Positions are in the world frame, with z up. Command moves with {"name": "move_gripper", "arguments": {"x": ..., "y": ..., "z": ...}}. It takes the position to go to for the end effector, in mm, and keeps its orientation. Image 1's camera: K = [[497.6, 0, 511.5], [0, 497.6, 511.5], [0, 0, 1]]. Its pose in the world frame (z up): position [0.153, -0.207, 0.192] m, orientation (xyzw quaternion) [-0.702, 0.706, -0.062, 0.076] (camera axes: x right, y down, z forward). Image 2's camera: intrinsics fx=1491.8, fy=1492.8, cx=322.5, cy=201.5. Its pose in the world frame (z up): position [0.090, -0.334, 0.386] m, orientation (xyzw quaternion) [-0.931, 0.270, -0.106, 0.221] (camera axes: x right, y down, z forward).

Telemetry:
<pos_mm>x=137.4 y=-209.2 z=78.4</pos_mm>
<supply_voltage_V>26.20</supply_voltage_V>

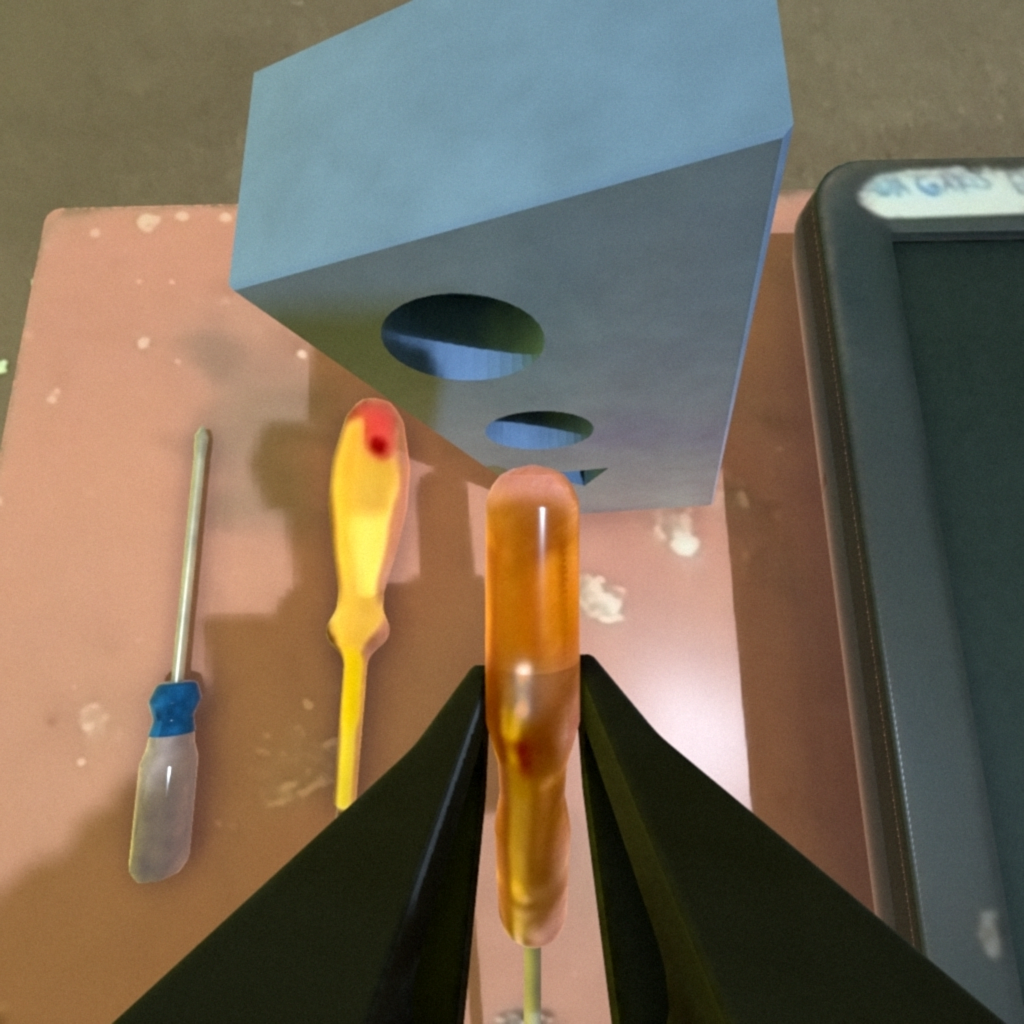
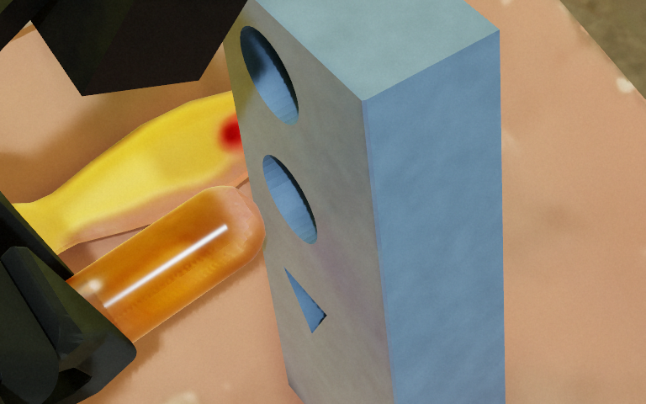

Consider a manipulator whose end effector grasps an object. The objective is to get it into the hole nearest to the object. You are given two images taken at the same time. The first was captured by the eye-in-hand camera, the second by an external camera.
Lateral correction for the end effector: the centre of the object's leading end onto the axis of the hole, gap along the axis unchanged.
{"name": "move_gripper", "arguments": {"x": 137.4, "y": -210.8, "z": 76.1}}
